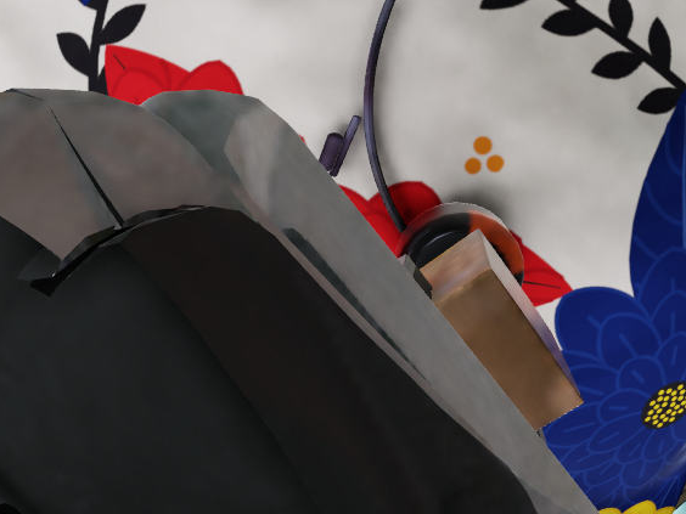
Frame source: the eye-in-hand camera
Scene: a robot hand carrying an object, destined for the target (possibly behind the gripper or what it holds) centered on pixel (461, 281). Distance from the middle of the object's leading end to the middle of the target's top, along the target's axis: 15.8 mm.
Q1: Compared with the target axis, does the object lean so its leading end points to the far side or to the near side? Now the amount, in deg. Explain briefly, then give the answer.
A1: Leading end at [461, 319]
10 mm back along its center line: [462, 328]
If it were straight, that would be at [465, 331]
The difference has a component of 3.0 px to the near side
At about 1.99 px/mm, that's 3.0 / 1.99 = 1.5 mm
Its back end leans asin(1.5 / 10) = 9° that way, so its leading end points to the far side
So: far side, 9°
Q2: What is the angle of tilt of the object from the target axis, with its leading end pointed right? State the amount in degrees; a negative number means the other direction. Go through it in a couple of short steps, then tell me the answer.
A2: Leading end at [461, 319]
10 mm back along its center line: [462, 328]
If it were straight, that would be at [465, 331]
The difference has a component of 1.8 px left
At about 2.38 px/mm, that's 1.8 / 2.38 = 0.8 mm
Its back end leans asin(0.8 / 10) = 5° that way, so its leading end points right
So: 5
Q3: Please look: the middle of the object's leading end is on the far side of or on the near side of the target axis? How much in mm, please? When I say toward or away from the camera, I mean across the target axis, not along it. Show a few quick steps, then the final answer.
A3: Leading end at [461, 319], target at [461, 281]
Gap along the axis ≈ 15.8 mm
Pushed straight on, it lands at [457, 302]
Its miss has a component of 19.3 px to the far side
Scale that way ≈ 1.9 px/mm
Offset = 19.3 / 1.9 = 10.2 mm
So: far side, 10.2 mm
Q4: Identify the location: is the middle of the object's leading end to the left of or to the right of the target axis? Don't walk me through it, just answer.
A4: left
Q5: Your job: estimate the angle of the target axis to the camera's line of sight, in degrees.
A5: 27°
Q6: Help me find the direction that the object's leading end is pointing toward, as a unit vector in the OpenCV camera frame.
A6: [0.05, -0.38, 0.93]
